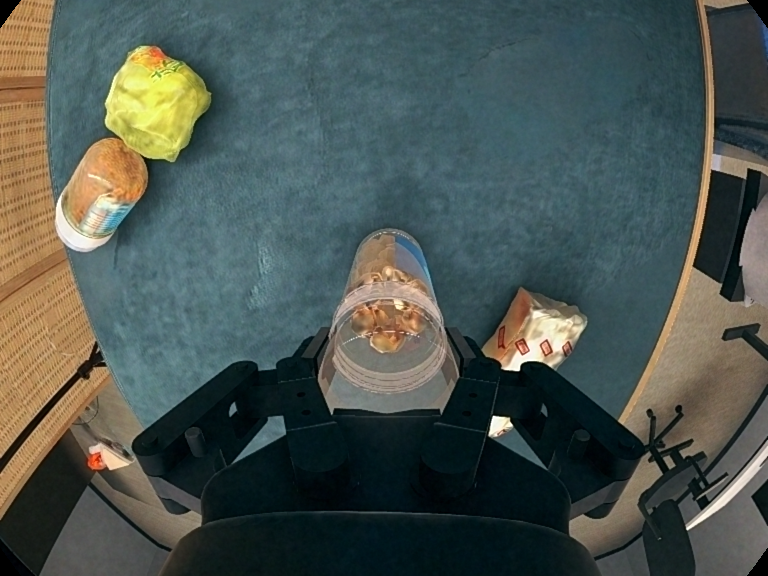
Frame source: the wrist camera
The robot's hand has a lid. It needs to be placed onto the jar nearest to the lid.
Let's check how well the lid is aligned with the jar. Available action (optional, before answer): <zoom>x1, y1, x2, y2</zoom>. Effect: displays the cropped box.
<zoom>270, 210, 500, 440</zoom>
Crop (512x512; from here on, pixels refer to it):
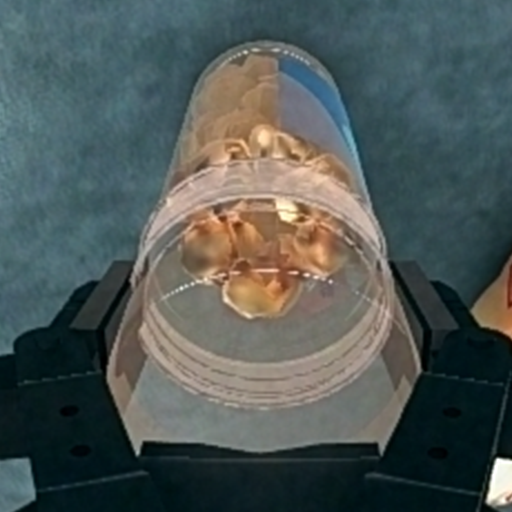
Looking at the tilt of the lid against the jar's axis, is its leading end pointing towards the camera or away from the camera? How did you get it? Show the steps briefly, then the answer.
If it were straight, the lid would be seen about 40° from end-on
It's seen about 35° from end-on
Its rear end leans 40 - 35 = 5° towards the camera, so its leading end points away from the camera
=> away
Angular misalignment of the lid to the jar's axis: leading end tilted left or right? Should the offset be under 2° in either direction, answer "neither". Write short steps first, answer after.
Leading end at (264, 356)
10 mm back along its center line: (264, 388)
If it were straight, that would be at (263, 392)
The difference has a component of 0.6 px right
At about 5.7 px/mm, that's 0.6 / 5.7 = 0.1 mm
Its rear end leans asin(0.1 / 10) = 1° that way, so its leading end points left
=> neither
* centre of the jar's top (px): (261, 313)
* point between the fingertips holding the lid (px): (264, 307)
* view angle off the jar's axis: 37°
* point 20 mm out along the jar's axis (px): (260, 379)
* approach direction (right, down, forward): [0.02, -0.43, 0.90]
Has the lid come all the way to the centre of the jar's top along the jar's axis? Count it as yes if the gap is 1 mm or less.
no
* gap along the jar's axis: 13.3 mm
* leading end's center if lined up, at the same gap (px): (260, 355)
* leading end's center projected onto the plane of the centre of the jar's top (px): (264, 314)
